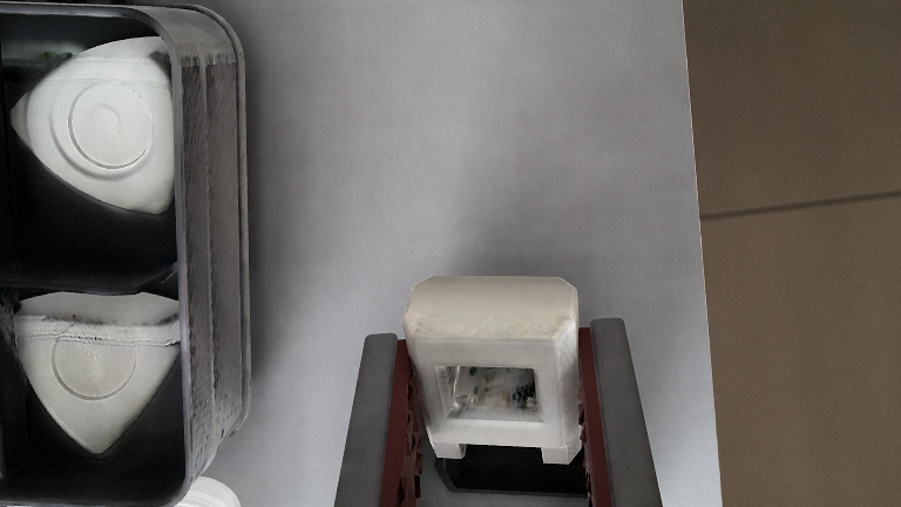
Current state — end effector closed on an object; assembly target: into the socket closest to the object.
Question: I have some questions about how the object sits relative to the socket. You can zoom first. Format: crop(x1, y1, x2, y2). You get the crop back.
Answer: crop(330, 127, 710, 507)
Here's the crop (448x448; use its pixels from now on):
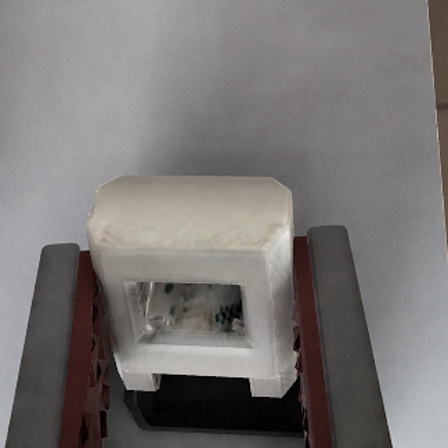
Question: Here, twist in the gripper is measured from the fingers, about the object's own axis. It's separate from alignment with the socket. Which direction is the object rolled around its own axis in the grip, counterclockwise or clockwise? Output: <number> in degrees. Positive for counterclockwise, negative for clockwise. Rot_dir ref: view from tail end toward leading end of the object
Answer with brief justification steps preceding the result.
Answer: Across its leading end, its midline runs from (124, 365) to (296, 373)
Square in the fingers, that would run from (123, 374) to (296, 364)
So it's rolled about 7° clockwise
Answer: -7
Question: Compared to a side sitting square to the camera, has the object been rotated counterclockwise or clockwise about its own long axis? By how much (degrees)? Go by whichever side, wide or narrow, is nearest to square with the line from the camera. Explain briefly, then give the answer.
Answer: Across its leading end, its midline runs from (124, 365) to (296, 373)
Square to the camera, that would run from (123, 381) to (295, 357)
So it's rolled about 13° clockwise
Answer: clockwise, 13°
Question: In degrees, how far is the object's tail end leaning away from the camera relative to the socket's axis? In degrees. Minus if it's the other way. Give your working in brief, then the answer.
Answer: If it were straight, the object would be seen about 36° from end-on
It's seen about 39° from end-on
Its tail end leans 39 - 36 = 3° away from the camera, so its leading end points towards the camera
Answer: 3
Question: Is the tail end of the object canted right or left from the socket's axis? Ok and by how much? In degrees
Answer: left, 8°
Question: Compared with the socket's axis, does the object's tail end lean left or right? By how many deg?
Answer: left, 8°
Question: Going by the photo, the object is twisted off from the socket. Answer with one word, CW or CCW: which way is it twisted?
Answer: CW
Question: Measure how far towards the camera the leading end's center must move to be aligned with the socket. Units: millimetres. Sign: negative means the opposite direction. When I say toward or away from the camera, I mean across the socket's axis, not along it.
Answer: -0.6
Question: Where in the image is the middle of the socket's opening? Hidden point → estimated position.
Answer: (226, 384)
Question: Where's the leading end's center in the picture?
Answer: (209, 369)
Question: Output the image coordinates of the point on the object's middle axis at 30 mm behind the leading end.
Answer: (188, 226)
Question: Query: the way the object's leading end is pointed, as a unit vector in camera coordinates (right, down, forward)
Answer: [0.13, 0.77, 0.63]
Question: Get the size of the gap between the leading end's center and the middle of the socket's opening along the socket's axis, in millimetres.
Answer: 4.3 mm
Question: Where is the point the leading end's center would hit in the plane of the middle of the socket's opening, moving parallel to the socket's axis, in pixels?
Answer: (207, 386)
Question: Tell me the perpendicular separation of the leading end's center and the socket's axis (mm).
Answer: 2.9 mm
